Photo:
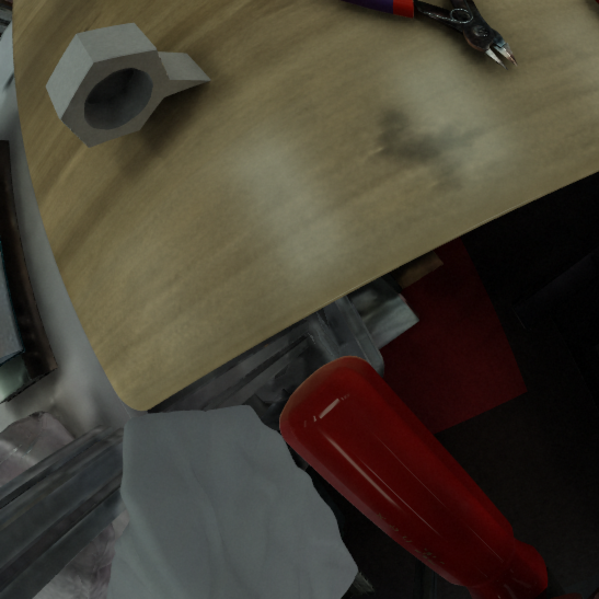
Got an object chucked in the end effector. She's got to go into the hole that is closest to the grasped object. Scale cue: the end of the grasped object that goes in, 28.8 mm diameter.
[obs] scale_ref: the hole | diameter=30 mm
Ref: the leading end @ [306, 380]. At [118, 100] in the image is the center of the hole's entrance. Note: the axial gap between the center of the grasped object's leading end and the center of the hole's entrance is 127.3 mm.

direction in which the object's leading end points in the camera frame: [-0.67, -0.74, -0.12]
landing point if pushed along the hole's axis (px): [95, 77]
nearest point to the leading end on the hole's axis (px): [309, 368]
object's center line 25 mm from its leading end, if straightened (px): [365, 453]
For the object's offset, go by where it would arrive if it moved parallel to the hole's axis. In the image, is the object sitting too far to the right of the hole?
No
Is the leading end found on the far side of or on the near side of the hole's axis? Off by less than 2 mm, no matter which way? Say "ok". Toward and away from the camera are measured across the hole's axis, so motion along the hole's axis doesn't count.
near side
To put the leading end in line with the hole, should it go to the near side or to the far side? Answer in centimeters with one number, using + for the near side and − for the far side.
-1.78
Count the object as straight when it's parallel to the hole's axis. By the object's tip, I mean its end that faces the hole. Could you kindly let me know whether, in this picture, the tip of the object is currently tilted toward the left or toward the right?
The tip is tilted toward the left.
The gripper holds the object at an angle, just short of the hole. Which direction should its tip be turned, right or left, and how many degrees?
Right, 5 degrees
